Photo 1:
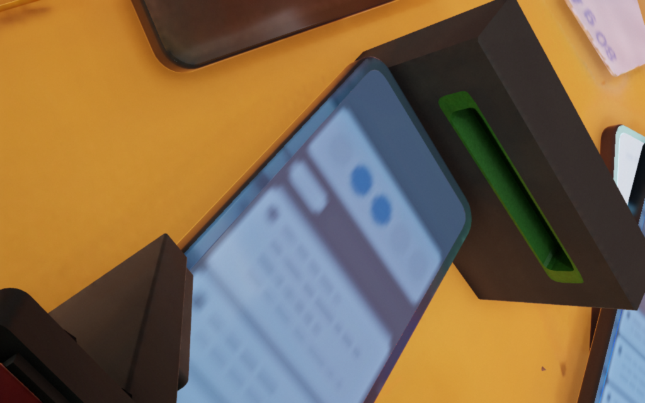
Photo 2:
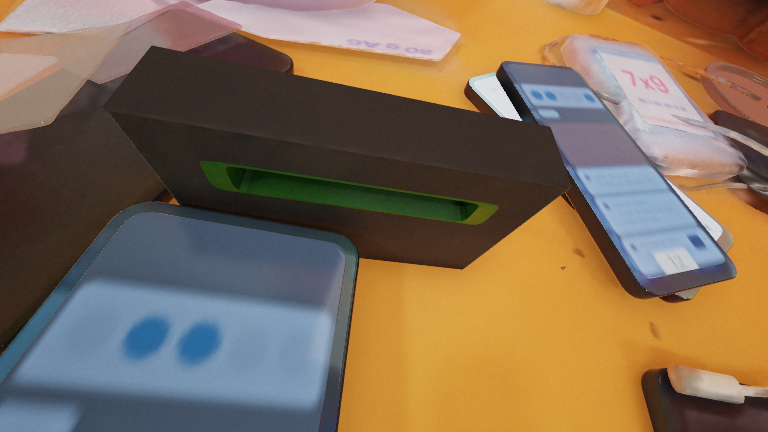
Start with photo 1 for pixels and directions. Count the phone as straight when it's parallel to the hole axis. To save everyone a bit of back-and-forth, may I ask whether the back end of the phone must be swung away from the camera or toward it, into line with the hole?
Away
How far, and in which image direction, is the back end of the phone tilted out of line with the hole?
2° to the right
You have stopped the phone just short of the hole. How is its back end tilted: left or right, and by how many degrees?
Right, 2°
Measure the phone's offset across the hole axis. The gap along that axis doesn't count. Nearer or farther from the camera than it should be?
nearer
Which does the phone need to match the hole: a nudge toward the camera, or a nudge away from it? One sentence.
It needs a nudge away from the camera.
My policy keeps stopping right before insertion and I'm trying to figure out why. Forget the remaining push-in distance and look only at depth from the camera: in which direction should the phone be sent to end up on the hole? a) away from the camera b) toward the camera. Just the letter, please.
a
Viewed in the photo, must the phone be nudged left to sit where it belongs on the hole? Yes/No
No
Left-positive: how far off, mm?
34.7 mm
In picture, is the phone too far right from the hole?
No
